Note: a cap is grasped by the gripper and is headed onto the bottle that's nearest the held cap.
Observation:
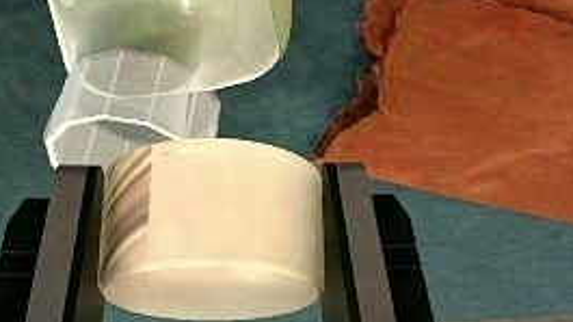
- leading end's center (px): [214, 187]
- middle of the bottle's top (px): [128, 165]
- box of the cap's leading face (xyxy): [103, 138, 322, 224]
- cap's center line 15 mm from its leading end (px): [212, 268]
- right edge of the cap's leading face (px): [318, 194]
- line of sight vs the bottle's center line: 58°
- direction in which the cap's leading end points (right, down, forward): [-0.01, -0.92, 0.40]
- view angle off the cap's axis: 67°
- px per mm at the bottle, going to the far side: 2.6
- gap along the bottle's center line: 10.1 mm
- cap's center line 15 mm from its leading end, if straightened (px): [201, 262]
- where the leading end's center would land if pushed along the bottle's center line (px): [222, 141]

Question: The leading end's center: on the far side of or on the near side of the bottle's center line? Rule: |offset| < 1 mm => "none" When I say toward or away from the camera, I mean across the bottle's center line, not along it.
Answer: near side

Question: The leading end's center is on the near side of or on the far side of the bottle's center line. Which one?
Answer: near side

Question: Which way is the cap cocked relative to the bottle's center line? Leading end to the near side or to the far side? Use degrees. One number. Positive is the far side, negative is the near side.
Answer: -8

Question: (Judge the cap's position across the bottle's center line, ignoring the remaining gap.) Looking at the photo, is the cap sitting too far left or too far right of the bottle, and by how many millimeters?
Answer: Too far right, 16.4 mm

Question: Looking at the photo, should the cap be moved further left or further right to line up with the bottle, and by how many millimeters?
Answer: Further left, 16.4 mm

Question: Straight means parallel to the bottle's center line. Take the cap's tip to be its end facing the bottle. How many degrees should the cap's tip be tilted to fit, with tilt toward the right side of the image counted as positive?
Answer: 8°
